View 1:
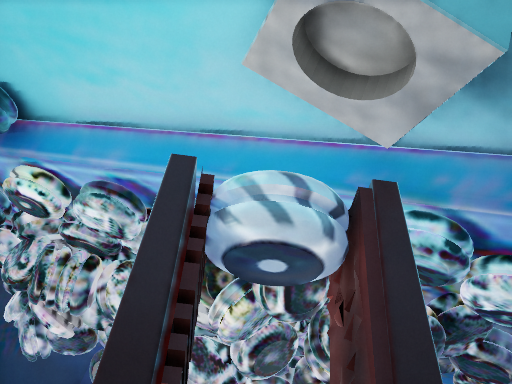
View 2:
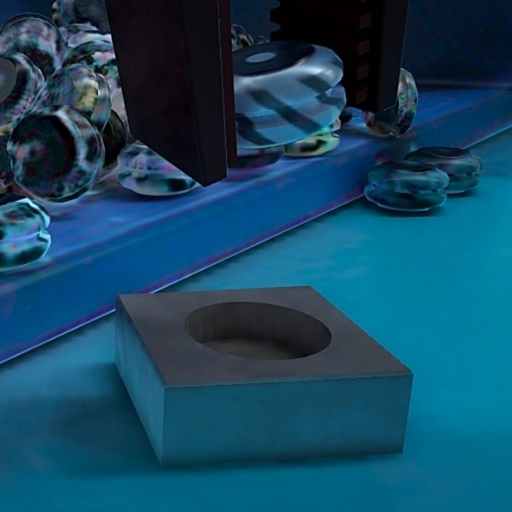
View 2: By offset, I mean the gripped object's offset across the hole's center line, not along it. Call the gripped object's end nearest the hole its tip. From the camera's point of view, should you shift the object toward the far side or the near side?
The near side
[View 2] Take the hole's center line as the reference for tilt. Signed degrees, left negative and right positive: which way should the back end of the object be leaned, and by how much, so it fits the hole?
+11°
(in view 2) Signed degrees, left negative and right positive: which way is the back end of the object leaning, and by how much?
-11°
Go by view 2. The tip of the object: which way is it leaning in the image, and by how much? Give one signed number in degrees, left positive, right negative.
-11°
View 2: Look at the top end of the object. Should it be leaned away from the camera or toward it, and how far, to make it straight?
Away from the camera, 11 degrees
